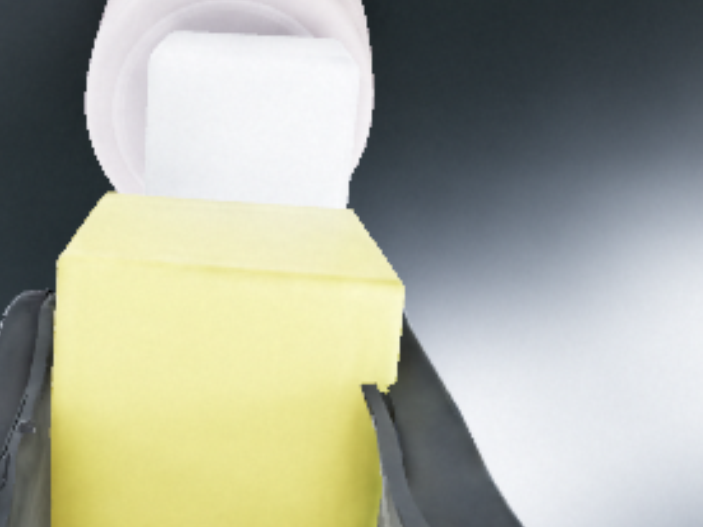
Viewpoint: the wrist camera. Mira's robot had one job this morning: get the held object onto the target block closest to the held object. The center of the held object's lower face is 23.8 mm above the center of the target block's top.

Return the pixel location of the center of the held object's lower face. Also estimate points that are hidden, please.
(218, 319)
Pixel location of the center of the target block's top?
(247, 155)
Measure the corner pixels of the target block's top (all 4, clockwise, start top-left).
(151, 52), (362, 63), (339, 254), (143, 238)
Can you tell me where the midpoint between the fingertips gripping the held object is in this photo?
(213, 328)
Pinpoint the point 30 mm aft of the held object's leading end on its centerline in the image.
(216, 416)
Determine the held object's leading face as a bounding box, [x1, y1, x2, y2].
[95, 190, 353, 443]
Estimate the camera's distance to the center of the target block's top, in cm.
13.7 cm
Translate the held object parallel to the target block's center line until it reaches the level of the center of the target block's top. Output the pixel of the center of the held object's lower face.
(222, 256)
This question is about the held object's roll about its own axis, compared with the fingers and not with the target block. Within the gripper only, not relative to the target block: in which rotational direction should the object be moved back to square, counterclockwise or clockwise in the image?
Counterclockwise
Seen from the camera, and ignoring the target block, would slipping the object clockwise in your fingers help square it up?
No
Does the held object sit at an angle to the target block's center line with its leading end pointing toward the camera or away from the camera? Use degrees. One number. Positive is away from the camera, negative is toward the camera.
6.4
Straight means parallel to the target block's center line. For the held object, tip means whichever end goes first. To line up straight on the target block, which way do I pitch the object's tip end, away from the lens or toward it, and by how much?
Toward the lens, 6.4°
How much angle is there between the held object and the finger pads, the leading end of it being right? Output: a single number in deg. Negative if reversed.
-0.1
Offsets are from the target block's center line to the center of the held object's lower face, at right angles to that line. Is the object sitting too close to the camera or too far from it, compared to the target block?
Too far
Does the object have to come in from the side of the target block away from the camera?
Yes
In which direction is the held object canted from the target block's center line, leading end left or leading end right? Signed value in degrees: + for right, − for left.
-0.9
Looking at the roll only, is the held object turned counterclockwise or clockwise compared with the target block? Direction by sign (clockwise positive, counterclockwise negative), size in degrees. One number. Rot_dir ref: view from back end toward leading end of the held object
-0.2
